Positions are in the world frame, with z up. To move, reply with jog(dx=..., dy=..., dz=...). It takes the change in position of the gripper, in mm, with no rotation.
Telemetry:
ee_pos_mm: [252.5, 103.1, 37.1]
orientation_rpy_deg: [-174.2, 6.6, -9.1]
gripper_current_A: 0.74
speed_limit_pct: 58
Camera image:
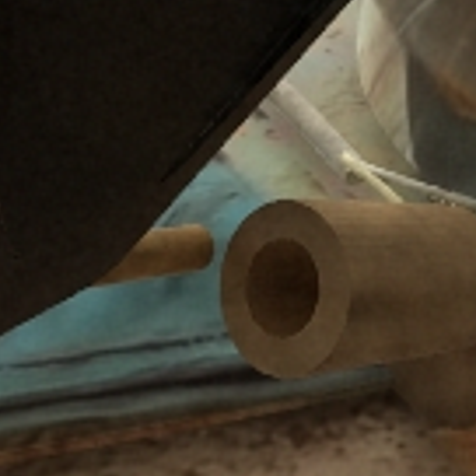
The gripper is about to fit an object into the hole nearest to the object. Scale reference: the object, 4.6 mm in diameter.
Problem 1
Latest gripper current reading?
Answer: 0.74 A
